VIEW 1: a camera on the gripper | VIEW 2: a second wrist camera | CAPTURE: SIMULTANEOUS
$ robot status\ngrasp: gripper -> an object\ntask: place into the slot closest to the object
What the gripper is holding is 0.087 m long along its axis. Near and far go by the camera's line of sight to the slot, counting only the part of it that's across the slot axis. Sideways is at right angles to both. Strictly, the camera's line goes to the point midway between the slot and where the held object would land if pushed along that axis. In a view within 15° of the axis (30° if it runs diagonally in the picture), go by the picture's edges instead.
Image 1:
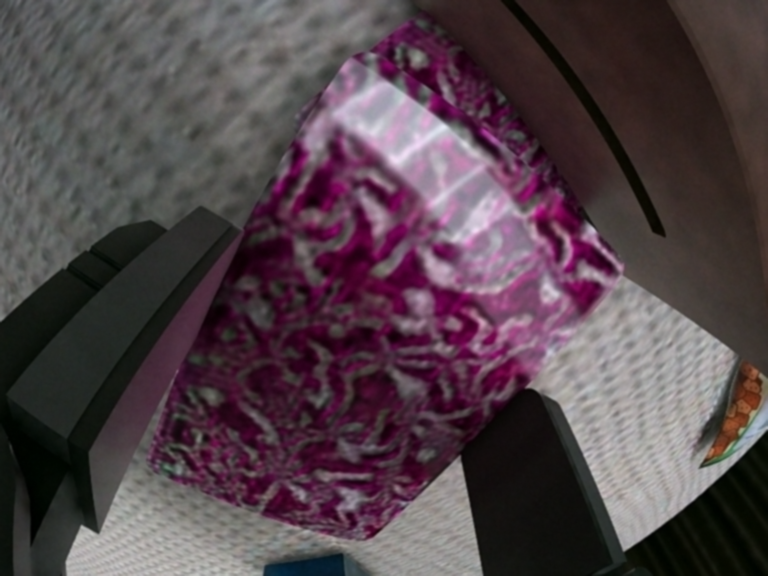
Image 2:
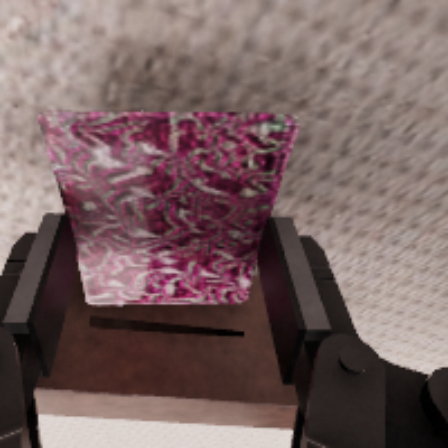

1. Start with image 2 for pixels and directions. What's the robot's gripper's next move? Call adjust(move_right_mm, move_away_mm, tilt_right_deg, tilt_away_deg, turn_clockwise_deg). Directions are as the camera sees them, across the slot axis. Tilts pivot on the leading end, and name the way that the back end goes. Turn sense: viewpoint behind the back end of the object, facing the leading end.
adjust(4.3, -1.0, 10, 7, 0)
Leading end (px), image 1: [525, 163]
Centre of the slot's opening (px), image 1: [580, 89]
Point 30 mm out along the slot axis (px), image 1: [432, 226]
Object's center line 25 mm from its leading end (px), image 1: [428, 302]
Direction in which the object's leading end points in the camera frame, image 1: [0.55, -0.80, -0.24]
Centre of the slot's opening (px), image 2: [168, 329]
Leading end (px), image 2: [166, 303]
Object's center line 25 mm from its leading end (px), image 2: [166, 266]
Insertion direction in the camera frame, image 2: [-0.19, 0.73, 0.66]
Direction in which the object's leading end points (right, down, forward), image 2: [0.02, 0.72, 0.70]
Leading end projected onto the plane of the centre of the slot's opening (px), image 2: [159, 321]
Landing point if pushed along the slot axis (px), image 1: [584, 109]
